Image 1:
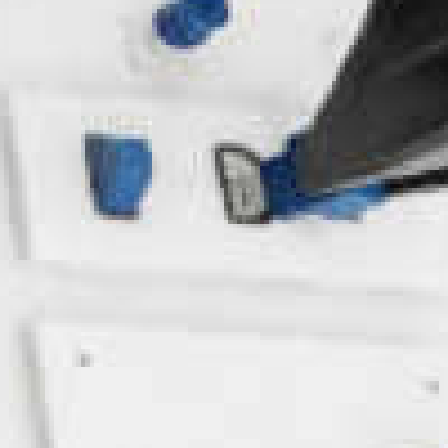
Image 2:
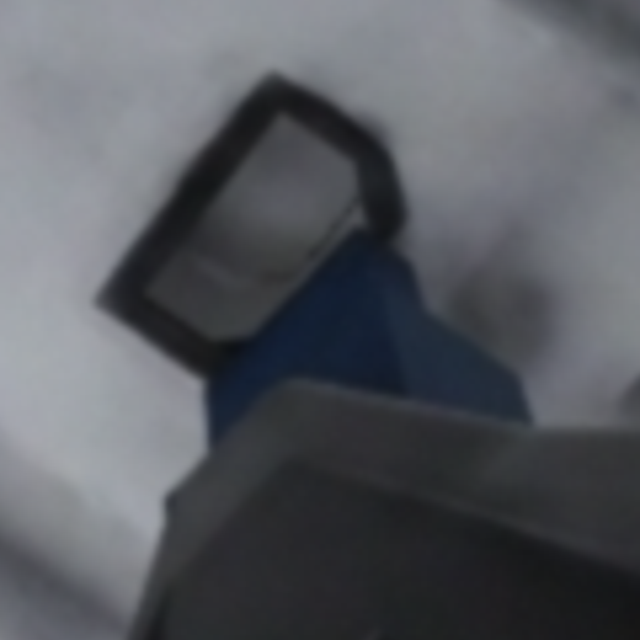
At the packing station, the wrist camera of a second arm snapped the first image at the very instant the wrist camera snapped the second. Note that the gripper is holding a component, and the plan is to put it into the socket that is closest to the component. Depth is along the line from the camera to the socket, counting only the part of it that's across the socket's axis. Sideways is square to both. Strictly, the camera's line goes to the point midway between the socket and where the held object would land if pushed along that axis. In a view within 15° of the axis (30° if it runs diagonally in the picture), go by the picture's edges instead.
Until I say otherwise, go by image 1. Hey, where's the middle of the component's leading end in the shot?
(276, 193)
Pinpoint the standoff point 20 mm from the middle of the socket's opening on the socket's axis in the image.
(290, 162)
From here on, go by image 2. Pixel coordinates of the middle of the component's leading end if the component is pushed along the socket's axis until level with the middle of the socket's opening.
(324, 325)
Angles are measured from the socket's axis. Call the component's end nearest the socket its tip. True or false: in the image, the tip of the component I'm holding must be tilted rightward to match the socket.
True
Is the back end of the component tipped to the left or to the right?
right
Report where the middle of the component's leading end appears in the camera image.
(321, 337)
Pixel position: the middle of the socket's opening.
(265, 244)
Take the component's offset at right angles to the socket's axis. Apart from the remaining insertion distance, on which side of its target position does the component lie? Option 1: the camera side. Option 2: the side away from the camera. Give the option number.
2
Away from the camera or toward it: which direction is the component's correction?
Toward the camera.
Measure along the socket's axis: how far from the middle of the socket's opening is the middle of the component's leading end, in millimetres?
2 mm
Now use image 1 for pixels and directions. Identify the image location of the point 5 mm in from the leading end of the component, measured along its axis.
(291, 187)
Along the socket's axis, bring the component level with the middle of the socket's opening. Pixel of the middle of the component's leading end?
(272, 195)
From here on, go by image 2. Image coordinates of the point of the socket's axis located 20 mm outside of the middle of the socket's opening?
(214, 396)
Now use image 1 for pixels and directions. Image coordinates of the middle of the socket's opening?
(245, 184)
